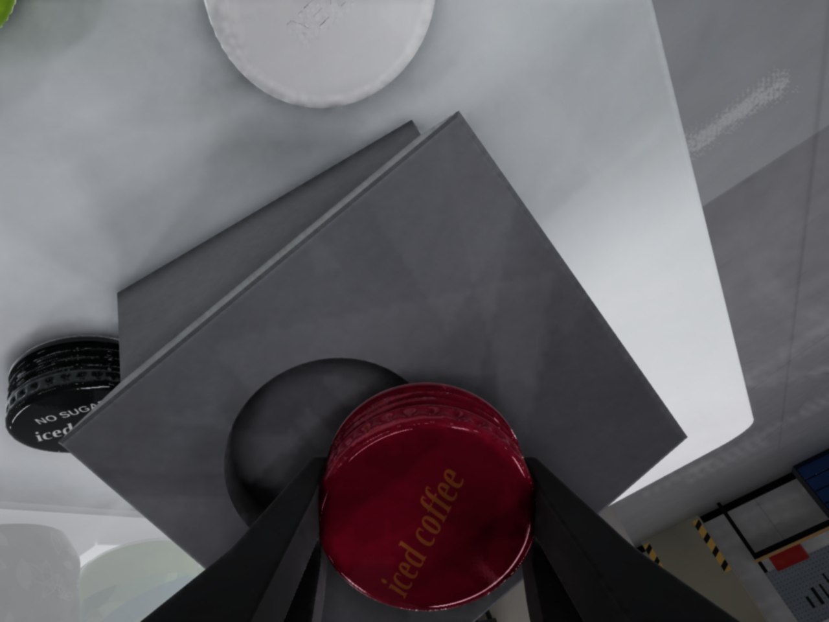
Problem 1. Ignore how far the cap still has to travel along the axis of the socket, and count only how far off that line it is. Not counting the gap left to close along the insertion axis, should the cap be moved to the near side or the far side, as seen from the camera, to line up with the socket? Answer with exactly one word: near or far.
near
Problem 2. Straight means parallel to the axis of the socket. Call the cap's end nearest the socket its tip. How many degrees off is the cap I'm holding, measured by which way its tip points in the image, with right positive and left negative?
11.1°
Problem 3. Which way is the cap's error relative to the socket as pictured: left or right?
Right
